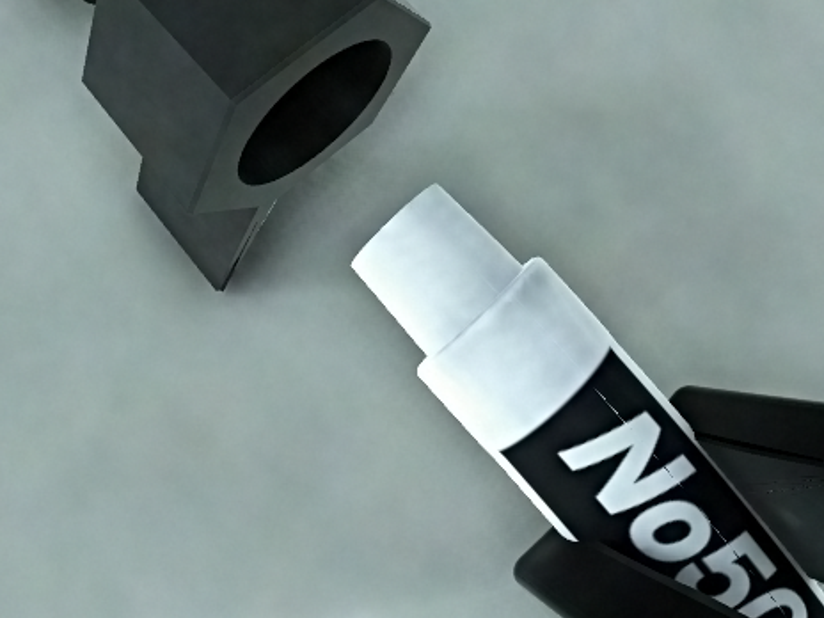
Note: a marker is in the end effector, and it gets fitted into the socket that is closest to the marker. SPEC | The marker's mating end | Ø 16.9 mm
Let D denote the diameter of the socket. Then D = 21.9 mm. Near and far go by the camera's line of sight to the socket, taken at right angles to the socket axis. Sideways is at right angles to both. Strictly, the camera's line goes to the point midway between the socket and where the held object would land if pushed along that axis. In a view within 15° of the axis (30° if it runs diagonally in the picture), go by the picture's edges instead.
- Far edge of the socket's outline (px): (337, 138)
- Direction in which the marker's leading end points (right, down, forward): [-0.65, -0.72, 0.24]
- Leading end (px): (394, 225)
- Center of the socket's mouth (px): (317, 115)
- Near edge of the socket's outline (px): (291, 86)
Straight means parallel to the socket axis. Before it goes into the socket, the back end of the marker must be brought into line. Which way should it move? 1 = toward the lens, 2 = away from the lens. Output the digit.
1
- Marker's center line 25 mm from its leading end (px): (561, 406)
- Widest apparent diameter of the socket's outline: 200 px
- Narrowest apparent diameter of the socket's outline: 68 px
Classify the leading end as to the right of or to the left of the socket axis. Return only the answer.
Left
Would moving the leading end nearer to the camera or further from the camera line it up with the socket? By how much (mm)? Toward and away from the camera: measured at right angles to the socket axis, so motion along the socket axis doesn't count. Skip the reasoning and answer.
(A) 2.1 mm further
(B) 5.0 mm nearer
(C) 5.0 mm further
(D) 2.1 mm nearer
A
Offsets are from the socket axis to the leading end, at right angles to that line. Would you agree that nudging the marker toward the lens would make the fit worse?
Yes
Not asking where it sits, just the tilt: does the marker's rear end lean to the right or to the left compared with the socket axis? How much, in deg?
1.8 degrees right
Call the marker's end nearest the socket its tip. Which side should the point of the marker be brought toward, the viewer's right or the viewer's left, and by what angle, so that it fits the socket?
The viewer's right, 1.8°
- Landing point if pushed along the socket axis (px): (300, 122)
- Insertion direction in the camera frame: [-0.61, -0.74, 0.29]
